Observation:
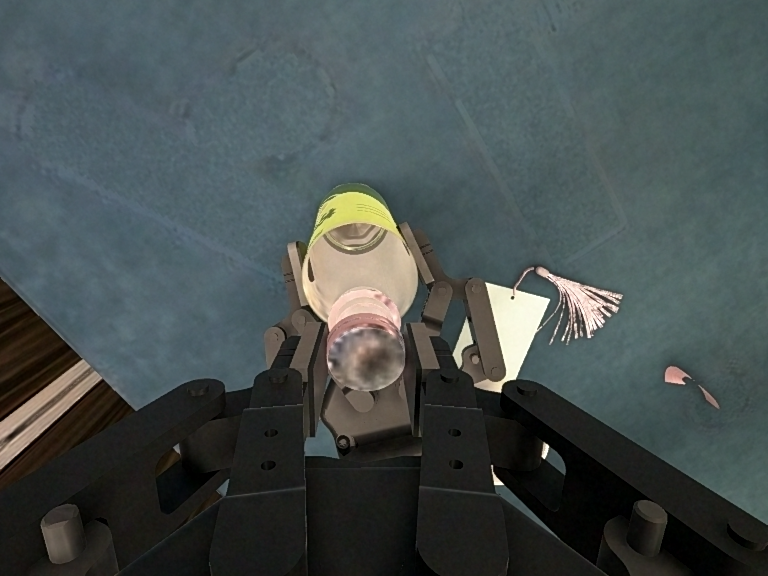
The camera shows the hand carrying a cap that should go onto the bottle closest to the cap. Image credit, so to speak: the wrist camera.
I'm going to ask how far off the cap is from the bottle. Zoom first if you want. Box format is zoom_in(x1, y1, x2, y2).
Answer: zoom_in(300, 260, 450, 410)
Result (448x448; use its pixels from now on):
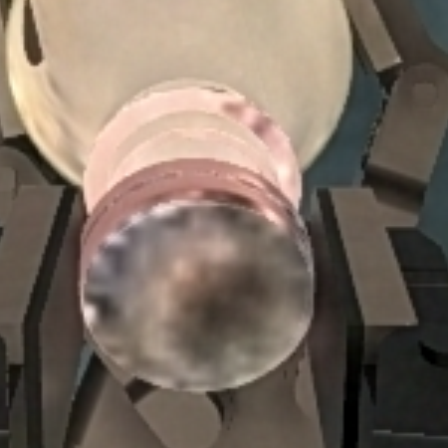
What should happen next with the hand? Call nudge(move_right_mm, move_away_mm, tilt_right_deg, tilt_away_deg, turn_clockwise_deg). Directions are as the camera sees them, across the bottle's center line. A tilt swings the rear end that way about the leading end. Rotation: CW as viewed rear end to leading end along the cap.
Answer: nudge(-0.3, 3.9, 0, -5, 0)
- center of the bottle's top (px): [194, 212]
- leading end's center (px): [195, 260]
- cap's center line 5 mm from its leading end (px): [194, 282]
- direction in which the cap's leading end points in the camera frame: [-0.03, -0.41, 0.91]
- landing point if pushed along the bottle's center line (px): [197, 186]
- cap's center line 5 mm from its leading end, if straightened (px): [194, 279]
